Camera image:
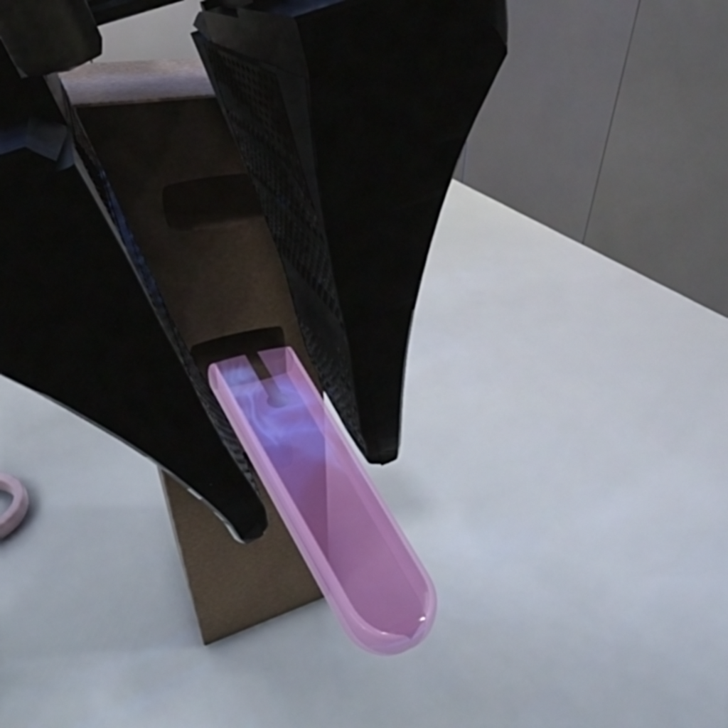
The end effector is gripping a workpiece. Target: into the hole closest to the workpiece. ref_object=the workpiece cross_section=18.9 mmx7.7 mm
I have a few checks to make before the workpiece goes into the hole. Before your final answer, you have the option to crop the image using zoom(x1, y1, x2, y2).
zoom(90, 230, 440, 580)
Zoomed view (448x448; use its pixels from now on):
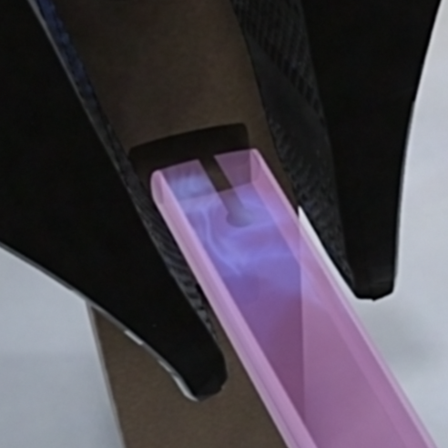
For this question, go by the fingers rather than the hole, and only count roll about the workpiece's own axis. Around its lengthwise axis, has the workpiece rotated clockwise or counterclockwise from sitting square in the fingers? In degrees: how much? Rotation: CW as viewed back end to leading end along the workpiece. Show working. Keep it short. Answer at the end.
Across its leading end, its midline runs from (151, 189) to (260, 164)
Square in the fingers, that would run from (155, 200) to (258, 153)
So it's rolled about 15° clockwise
Answer: 15 degrees clockwise
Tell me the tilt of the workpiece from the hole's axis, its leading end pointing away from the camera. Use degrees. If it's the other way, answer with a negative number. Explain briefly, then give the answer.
Leading end at (207, 176)
50 mm back along its center line: (333, 396)
If it were straight, that would be at (330, 391)
The difference has a component of 5.9 px away from the camera
At about 4.88 px/mm, that's 5.9 / 4.88 = 1.2 mm
Its back end leans asin(1.2 / 50) = 1° that way, so its leading end points toward the camera
Answer: -1
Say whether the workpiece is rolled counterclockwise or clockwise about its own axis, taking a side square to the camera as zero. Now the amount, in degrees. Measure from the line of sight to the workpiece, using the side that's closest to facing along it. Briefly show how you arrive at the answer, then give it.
Across its leading end, its midline runs from (151, 189) to (260, 164)
Square to the camera, that would run from (157, 204) to (256, 149)
So it's rolled about 20° clockwise
Answer: 20 degrees clockwise
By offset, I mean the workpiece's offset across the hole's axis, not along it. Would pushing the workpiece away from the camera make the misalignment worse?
Yes
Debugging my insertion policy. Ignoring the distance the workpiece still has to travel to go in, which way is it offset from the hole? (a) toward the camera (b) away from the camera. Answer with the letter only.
b
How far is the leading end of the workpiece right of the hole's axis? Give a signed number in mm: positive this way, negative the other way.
0.7
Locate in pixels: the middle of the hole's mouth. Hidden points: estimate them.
(191, 155)
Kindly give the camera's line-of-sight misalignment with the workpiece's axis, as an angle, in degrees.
38
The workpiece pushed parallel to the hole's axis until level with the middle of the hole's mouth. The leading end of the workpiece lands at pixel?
(198, 161)
